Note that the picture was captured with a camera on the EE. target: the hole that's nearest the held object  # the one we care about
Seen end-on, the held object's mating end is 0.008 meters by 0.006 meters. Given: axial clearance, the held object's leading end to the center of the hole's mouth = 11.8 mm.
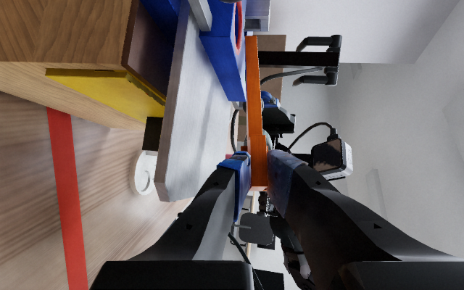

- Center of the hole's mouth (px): (251, 24)
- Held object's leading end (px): (250, 38)
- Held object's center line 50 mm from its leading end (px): (252, 103)
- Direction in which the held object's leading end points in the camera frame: [0.00, -0.96, 0.29]
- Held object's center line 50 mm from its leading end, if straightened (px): (243, 107)
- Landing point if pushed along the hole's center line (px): (252, 22)
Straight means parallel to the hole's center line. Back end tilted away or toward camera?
toward
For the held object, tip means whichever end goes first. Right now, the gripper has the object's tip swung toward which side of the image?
Left
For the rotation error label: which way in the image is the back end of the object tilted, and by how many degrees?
Right, 6°
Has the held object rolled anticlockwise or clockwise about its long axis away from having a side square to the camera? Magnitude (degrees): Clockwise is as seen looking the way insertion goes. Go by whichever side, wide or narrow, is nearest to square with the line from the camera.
Unclear from this view: somewhere between 28 degrees clockwise and 2 degrees anticlockwise. A closer look or another angle would help.
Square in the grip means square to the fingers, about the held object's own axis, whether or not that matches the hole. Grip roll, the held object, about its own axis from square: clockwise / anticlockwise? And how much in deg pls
Hard to tell from this view: probably between 27 degrees clockwise and 4 degrees anticlockwise. I'd look again from closer, or from another side.
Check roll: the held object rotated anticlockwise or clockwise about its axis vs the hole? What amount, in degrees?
Hard to tell from this view: probably between 13 degrees clockwise and 17 degrees anticlockwise. A closer look or another angle would help.
